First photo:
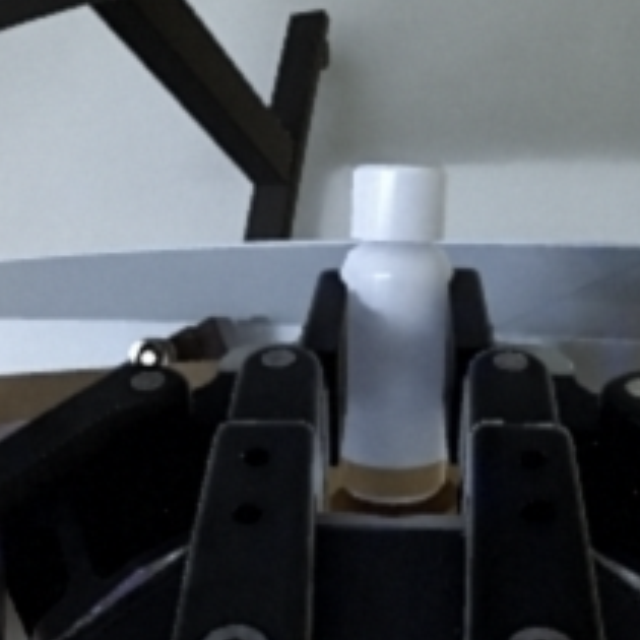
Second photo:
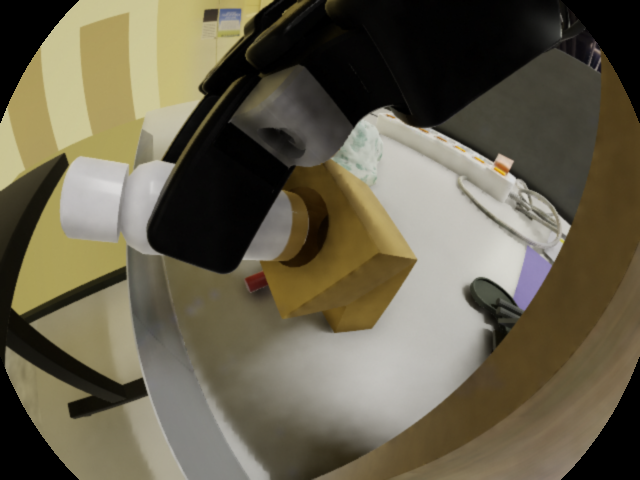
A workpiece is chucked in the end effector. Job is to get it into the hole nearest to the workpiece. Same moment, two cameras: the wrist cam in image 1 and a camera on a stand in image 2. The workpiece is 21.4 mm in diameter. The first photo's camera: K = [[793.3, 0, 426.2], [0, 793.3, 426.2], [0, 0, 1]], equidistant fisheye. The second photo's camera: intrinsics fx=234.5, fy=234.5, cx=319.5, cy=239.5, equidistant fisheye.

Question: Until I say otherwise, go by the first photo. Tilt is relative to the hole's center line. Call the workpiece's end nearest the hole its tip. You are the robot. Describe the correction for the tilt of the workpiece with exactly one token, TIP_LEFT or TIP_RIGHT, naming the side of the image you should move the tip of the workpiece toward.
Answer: TIP_RIGHT

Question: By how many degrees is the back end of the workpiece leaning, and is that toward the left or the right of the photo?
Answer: 6.7°, toward the right.

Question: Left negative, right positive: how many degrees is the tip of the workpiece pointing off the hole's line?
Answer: -6.7°

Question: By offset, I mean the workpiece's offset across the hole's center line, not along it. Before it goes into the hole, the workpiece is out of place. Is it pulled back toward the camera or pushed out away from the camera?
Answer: Pushed out

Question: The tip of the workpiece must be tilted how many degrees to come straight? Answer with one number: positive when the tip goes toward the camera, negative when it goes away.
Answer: -4.1°

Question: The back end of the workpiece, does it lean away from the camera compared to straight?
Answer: Yes
